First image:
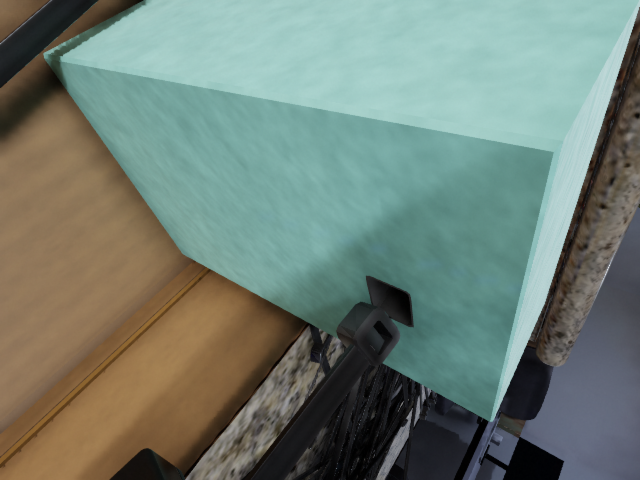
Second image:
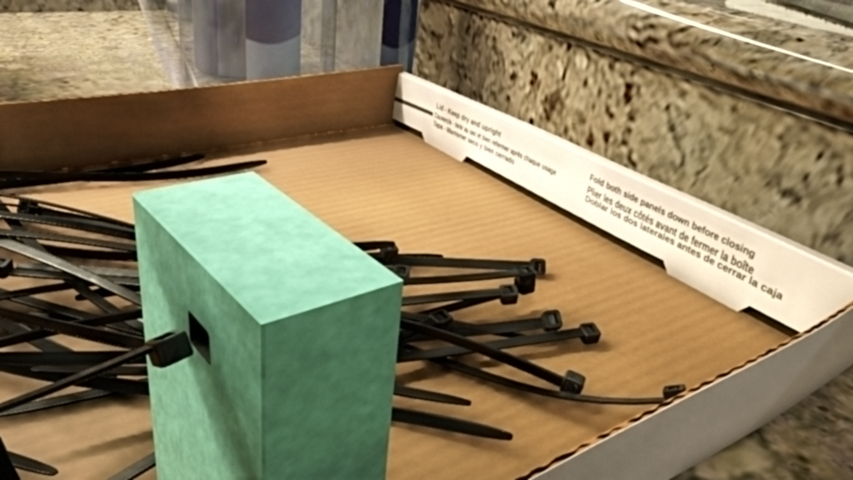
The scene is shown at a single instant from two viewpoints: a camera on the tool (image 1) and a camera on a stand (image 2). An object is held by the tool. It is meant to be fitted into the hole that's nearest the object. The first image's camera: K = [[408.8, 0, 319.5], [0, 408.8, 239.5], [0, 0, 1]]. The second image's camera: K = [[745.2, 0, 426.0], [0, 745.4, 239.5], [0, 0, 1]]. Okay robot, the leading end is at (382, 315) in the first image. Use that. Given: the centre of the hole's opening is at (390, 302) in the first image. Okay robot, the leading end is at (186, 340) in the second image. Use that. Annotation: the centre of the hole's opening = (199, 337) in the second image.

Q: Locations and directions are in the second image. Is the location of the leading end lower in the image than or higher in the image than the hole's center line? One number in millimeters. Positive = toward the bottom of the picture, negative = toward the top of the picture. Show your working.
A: Leading end at (186, 340), hole at (199, 337)
Gap along the axis ≈ 2.6 mm
Pushed straight in, it lands at (199, 336)
Its miss has a component of 0.5 px toward the top of the picture
Scale that way ≈ 5.03 px/mm
Offset = 0.5 / 5.03 = 0.1 mm
Final answer: -0.1
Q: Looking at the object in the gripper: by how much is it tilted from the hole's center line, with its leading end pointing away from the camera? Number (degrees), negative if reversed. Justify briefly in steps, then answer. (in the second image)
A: Leading end at (186, 340)
30 mm back along its center line: (22, 403)
If it were straight, that would be at (19, 391)
The difference has a component of 0.5 px further from the camera
At about 0.72 px/mm, that's 0.5 / 0.72 = 0.7 mm
Its rear end leans asin(0.7 / 30) = 1° that way, so its leading end points nearer to the camera
Final answer: -1
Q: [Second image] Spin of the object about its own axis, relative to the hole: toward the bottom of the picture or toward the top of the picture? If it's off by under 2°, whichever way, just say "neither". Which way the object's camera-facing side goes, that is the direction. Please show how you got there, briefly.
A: Across its leading end, its midline runs from (182, 328) to (190, 352)
Matched to the hole, that would run from (185, 330) to (188, 350)
So it's rolled about 27° toward the top of the picture
Final answer: Up
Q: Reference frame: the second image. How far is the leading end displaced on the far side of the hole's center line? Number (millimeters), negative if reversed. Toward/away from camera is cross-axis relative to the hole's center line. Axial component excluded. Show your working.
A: The second image: leading end at (186, 340), hole at (199, 337)
The first image: leading end at (382, 315), hole at (390, 302)
Let g be the gap along the axis, d the offset away from the second image's camera, and s the offset downward in the second image
s ≈ -0.1 mm
In the second image it looks 2.4 mm out along the axis: 0.95 g + 0.31 d = 2.4
In the first image it looks 0.2 mm across the axis (right is positive): -0.85 d - 0.53 s = 0.2
Solving: g = 2.6 mm, d = -0.2 mm
Final answer: -0.2
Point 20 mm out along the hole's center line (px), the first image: (316, 412)
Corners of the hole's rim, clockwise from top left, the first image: (366, 276), (408, 293), (412, 327), (374, 309)
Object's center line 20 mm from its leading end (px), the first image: (299, 425)
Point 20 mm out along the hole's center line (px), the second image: (94, 369)
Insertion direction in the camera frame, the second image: [0.78, -0.21, 0.59]
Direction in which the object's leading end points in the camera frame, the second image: [0.77, -0.29, 0.58]
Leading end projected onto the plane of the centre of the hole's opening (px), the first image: (391, 302)
